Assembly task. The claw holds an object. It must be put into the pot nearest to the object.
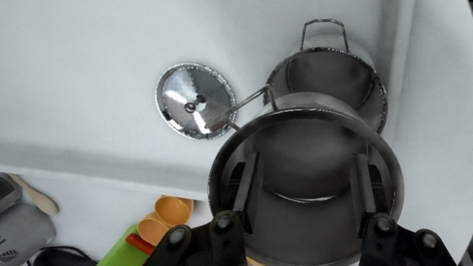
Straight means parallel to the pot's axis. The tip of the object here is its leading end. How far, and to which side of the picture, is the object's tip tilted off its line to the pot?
7° to the left
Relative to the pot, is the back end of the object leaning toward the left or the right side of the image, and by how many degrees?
Toward the right side, 7 degrees
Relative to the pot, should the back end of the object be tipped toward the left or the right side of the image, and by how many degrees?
Toward the left side, 7 degrees
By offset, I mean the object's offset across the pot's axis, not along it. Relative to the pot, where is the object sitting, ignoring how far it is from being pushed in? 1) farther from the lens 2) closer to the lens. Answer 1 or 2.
1
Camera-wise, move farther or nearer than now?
Nearer
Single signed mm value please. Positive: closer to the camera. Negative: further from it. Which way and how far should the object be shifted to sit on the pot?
15.0
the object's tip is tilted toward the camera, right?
no
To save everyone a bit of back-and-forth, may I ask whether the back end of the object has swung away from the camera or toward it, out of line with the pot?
Toward
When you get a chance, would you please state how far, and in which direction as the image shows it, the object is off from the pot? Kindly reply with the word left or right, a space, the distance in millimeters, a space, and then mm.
left 4.9 mm
